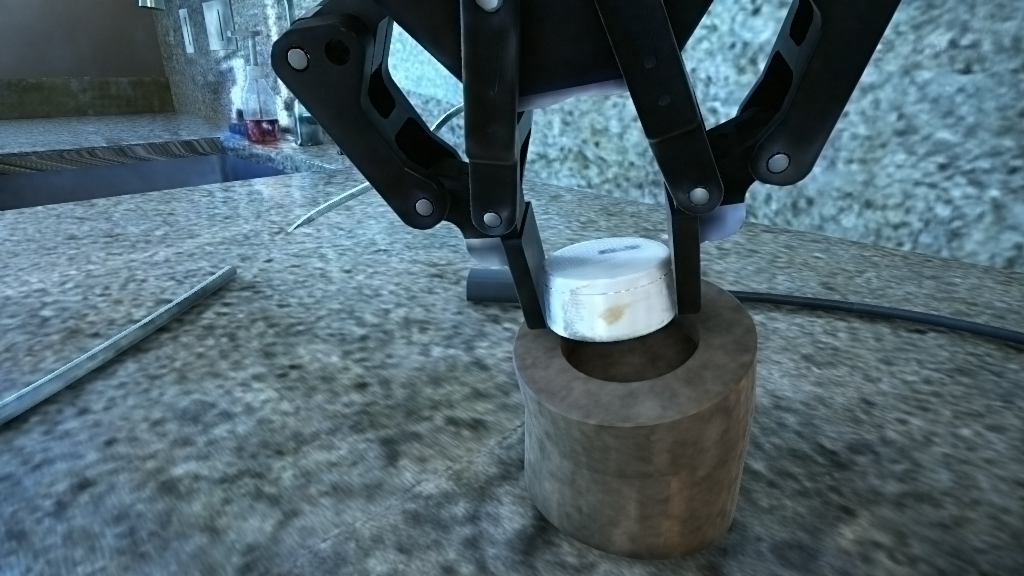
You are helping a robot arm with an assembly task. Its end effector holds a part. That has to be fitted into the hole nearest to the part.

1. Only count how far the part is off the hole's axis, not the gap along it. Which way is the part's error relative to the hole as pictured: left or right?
Left

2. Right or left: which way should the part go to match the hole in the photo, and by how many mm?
Right, 4.5 mm

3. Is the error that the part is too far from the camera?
Yes

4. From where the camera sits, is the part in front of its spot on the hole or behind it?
behind

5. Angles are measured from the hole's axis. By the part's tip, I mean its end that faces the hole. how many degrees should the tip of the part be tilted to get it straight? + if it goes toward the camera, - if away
-12.9°
